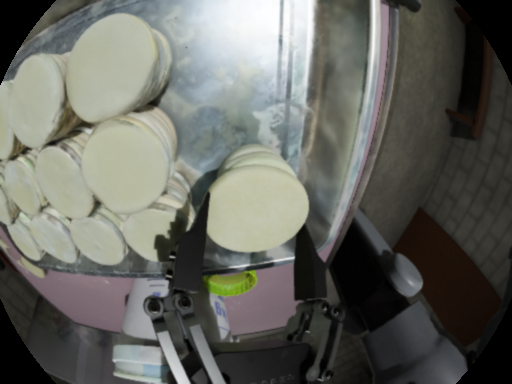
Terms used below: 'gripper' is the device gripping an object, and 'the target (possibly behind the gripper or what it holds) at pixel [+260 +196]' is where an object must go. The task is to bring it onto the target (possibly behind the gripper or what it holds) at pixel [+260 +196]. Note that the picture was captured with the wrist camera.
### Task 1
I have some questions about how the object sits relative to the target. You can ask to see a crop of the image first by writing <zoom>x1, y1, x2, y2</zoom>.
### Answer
<zoom>150, 100, 340, 290</zoom>
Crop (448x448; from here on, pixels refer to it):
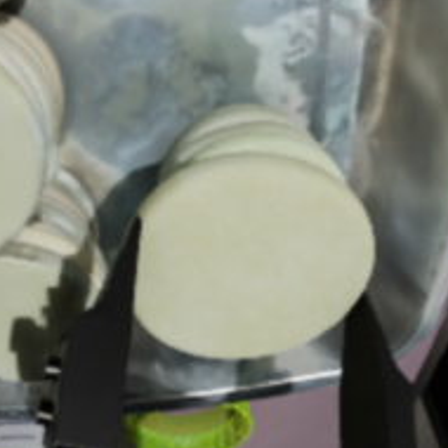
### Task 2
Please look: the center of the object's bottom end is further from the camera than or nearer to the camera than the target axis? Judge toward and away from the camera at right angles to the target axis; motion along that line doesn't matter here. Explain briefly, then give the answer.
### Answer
Leading end at [250, 260], target at [259, 227]
Gap along the axis ≈ 35.2 mm
Pushed straight on, it lands at [230, 201]
Its miss has a component of 34.9 px nearer to the camera
Scale that way ≈ 2.2 px/mm
Offset = 34.9 / 2.2 = 15.9 mm
Final answer: Nearer
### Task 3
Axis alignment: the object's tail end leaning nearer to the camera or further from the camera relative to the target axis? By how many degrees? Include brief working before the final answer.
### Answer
If it were straight, the object would be seen about 40° from end-on
It's seen about 40° from end-on
Its tail end leans 40 - 40 = 0°
Final answer: 0°
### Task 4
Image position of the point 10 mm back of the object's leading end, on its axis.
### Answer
[257, 281]
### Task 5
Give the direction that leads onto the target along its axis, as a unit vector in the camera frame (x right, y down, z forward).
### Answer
[-0.21, -0.53, 0.82]
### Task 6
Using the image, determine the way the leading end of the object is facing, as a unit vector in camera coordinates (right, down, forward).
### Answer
[-0.20, -0.54, 0.82]
